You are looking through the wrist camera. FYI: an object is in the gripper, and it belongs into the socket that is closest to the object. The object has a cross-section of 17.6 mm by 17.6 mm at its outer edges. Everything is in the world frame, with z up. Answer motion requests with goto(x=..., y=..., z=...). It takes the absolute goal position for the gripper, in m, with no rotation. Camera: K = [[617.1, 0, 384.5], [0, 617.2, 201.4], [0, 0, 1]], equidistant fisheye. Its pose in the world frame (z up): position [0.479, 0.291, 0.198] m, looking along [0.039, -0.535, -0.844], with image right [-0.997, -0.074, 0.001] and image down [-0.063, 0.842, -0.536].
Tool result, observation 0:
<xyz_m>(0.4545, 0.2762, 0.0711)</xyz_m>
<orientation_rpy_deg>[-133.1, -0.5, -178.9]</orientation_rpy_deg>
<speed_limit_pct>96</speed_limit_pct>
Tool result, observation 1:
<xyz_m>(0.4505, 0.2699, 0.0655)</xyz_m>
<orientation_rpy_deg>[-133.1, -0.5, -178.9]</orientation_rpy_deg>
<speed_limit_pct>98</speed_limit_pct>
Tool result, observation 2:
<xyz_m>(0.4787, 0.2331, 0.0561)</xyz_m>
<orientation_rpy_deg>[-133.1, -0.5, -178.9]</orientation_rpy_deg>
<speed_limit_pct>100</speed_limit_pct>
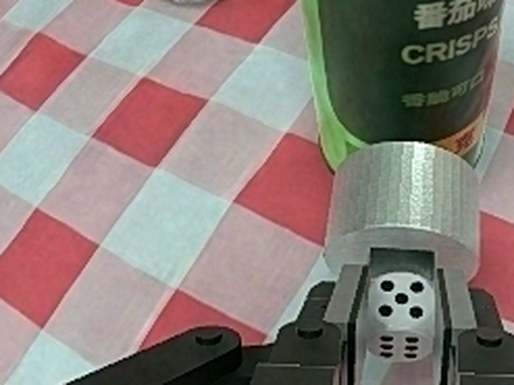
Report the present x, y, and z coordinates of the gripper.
(0.4787, 0.2331, 0.0561)

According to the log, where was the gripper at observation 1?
(0.4505, 0.2699, 0.0655)

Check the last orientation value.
[-133.1, -0.5, -178.9]

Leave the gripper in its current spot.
goto(x=0.4787, y=0.2331, z=0.0561)
